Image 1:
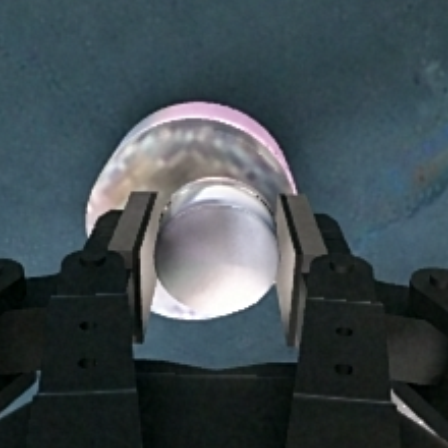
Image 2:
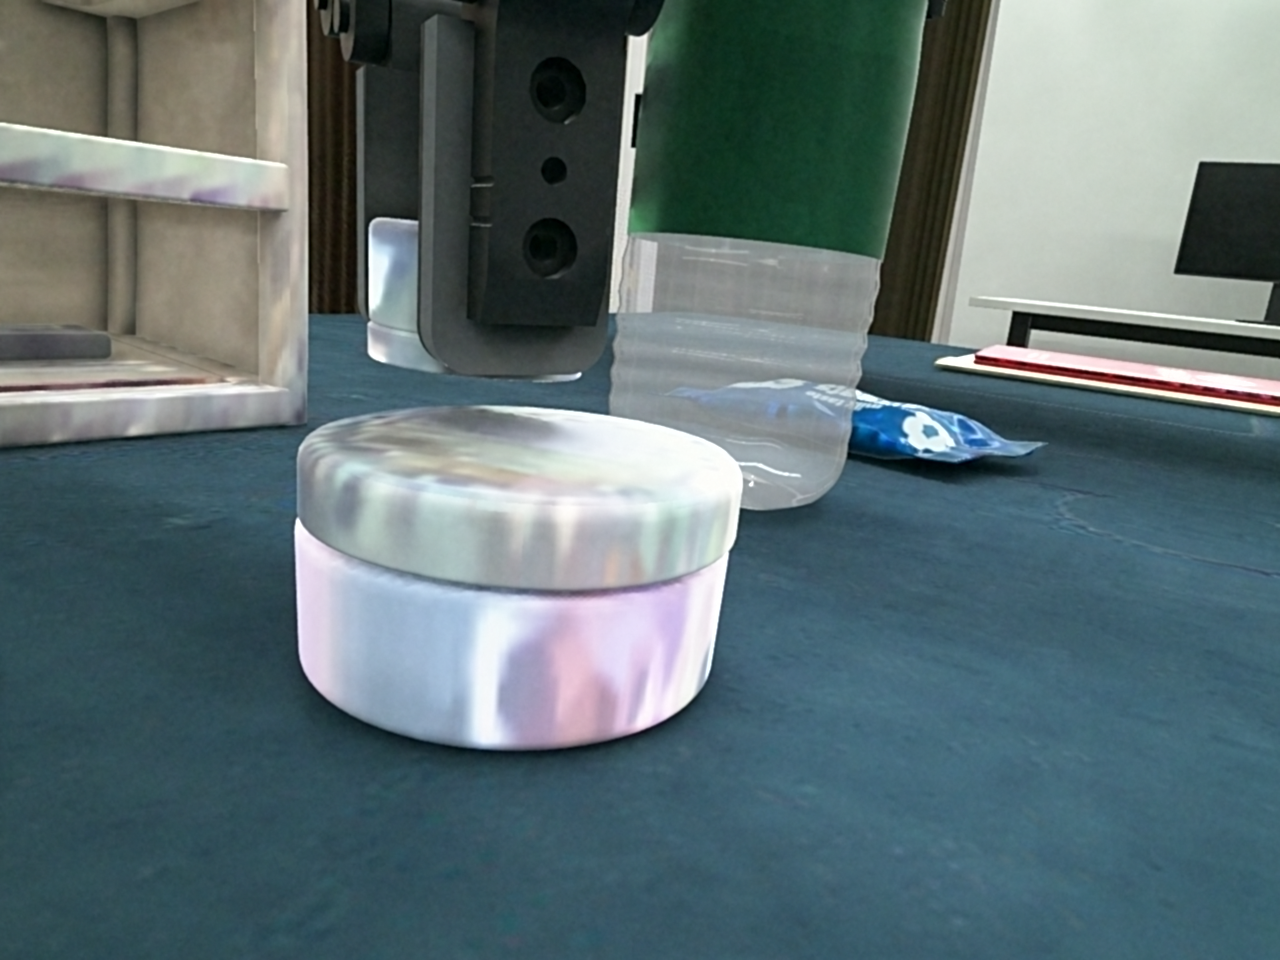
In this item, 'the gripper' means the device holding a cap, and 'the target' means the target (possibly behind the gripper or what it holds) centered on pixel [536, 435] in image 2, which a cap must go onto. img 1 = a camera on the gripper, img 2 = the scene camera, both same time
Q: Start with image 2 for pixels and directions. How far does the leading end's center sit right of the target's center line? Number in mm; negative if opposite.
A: -8.7
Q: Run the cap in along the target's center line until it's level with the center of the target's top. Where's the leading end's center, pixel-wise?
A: (474, 422)
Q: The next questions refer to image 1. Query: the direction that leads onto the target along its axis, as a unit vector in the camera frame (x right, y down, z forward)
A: [0.06, -0.36, 0.93]
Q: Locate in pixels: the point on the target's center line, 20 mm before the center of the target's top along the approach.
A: (182, 270)
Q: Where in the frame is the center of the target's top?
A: (187, 235)
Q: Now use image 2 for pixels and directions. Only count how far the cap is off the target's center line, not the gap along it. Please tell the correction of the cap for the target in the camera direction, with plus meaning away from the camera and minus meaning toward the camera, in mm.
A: -5.8 mm
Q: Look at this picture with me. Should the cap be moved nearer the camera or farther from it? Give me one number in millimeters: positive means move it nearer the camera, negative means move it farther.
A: +5.8 mm
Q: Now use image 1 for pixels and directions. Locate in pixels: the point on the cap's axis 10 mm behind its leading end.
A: (217, 245)
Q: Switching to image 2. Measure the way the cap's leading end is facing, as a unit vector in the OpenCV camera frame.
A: [-0.09, 0.96, 0.25]
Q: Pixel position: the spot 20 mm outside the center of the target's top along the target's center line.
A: (546, 288)
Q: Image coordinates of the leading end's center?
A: (477, 368)
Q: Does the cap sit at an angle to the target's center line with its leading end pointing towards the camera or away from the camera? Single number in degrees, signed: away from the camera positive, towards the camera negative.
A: 0
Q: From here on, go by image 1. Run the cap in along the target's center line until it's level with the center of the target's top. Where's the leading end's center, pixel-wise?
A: (218, 216)
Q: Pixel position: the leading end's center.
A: (217, 228)
